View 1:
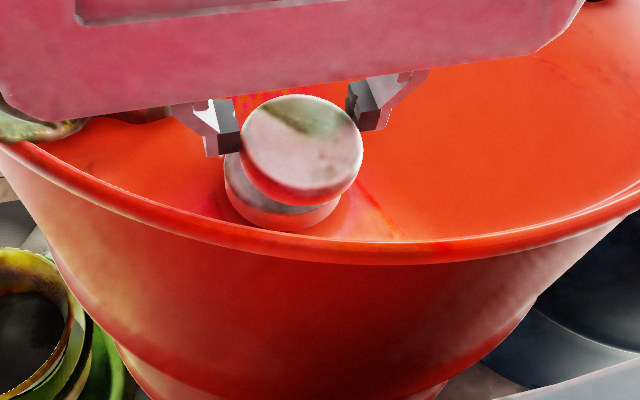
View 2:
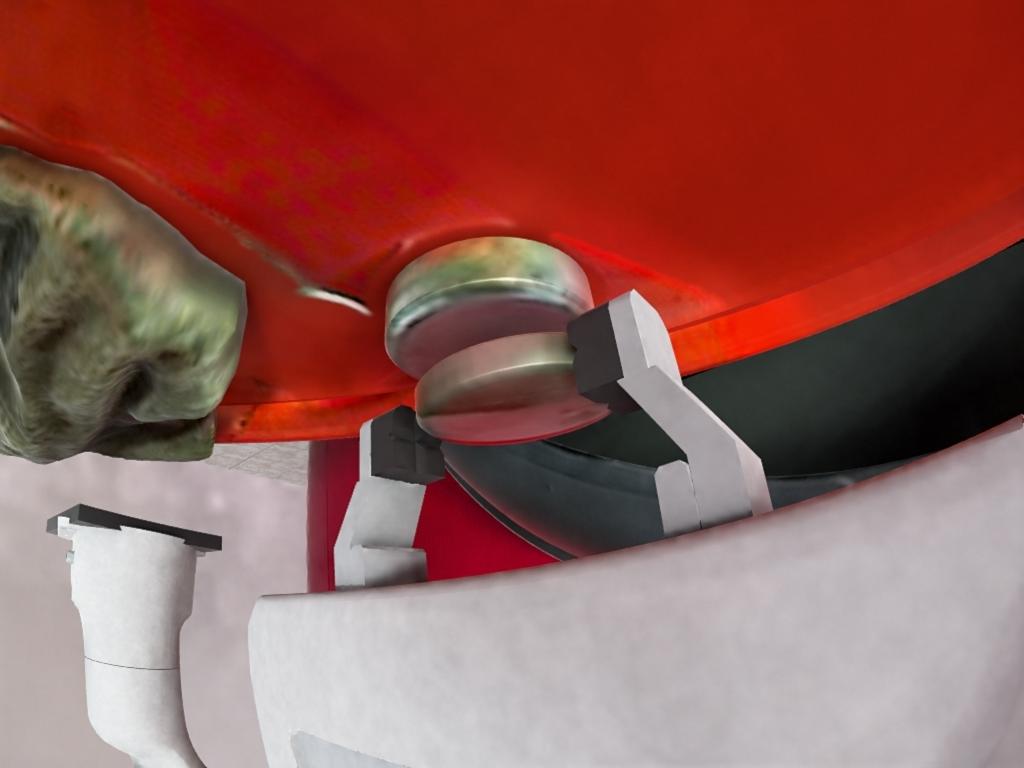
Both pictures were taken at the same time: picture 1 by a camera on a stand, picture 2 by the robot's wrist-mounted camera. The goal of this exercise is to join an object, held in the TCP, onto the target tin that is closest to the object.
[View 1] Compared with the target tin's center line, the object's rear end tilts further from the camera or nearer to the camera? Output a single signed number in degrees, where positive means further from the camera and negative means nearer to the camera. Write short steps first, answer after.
Leading end at [300, 153]
10 mm back along its center line: [302, 140]
If it were straight, that would be at [301, 139]
The difference has a component of 1.3 px nearer to the camera
At about 1.85 px/mm, that's 1.3 / 1.85 = 0.7 mm
Its rear end leans asin(0.7 / 10) = 4° that way, so its leading end points further from the camera
Answer: -4
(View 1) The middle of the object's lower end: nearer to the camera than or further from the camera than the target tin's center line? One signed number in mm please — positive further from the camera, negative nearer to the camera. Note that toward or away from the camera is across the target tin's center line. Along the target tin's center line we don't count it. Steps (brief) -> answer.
View 1: leading end at [300, 153], target tin at [285, 163]
View 2: leading end at [521, 382], target tin at [492, 347]
Let g be the gap along the axis, d the offset away from view 1's camera, and s the offset to the right in view 1
s ≈ 6.2 mm
In view 1 it looks 5.3 mm out along the axis: 0.58 g + 0.81 d - 0.02 s = 5.3
In view 2 it looks 9.7 mm out along the axis: 0.87 g - 0.47 d - 0.17 s = 9.7
Solving: g = 11.5 mm, d = -1.6 mm
Answer: -1.6
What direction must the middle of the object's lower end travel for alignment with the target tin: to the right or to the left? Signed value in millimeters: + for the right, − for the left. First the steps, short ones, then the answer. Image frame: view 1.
Leading end at [300, 153], target tin at [285, 163]
Gap along the axis ≈ 11.5 mm
Pushed straight on, it lands at [298, 168]
Its miss has a component of 13.5 px to the right
Scale that way ≈ 2.17 px/mm
Offset = 13.5 / 2.17 = 6.2 mm
Answer: -6.2
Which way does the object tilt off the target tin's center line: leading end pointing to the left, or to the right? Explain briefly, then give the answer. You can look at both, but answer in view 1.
Leading end at [300, 153]
10 mm back along its center line: [302, 140]
If it were straight, that would be at [301, 139]
The difference has a component of 0.7 px to the right
At about 2.34 px/mm, that's 0.7 / 2.34 = 0.3 mm
Its rear end leans asin(0.3 / 10) = 2° that way, so its leading end points to the left
Answer: left
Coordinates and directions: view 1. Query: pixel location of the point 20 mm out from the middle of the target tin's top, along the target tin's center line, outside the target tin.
[287, 137]
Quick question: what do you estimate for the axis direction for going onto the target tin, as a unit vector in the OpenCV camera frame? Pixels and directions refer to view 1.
[-0.09, 0.53, 0.85]
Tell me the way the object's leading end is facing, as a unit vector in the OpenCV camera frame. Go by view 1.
[-0.12, 0.46, 0.88]
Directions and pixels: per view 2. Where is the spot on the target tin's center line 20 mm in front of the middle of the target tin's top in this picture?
[499, 417]
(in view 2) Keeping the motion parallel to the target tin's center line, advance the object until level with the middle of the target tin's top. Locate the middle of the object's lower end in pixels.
[516, 343]
